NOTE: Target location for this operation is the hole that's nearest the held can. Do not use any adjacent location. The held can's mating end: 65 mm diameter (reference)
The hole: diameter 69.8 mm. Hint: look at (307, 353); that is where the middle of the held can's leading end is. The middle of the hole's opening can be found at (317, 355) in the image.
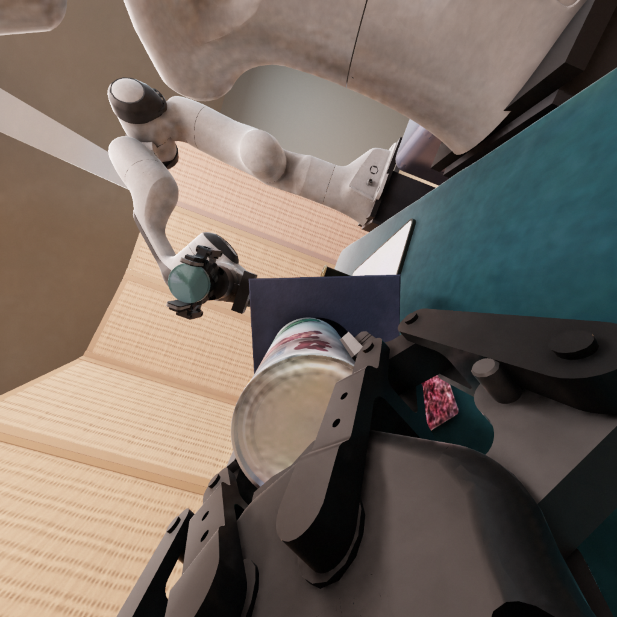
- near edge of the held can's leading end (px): (304, 317)
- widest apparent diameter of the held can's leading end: 73 px
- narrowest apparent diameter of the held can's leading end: 71 px
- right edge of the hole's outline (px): (355, 351)
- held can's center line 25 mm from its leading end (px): (308, 362)
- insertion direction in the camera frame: [-0.02, -0.12, 0.99]
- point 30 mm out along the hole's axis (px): (319, 368)
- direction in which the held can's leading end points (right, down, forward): [-0.01, -0.09, 1.00]

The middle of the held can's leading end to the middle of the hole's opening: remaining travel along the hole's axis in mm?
Can't tell exactly at this size: about 0 to 20 mm. A closer look would settle it.
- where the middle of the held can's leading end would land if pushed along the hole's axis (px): (307, 352)

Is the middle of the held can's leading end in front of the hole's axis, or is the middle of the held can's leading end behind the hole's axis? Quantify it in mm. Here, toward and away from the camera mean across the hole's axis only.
3.6 mm in front

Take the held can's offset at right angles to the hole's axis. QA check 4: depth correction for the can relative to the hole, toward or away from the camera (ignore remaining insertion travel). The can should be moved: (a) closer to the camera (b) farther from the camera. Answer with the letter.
b

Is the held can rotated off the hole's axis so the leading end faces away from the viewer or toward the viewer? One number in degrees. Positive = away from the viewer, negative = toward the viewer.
+2.0
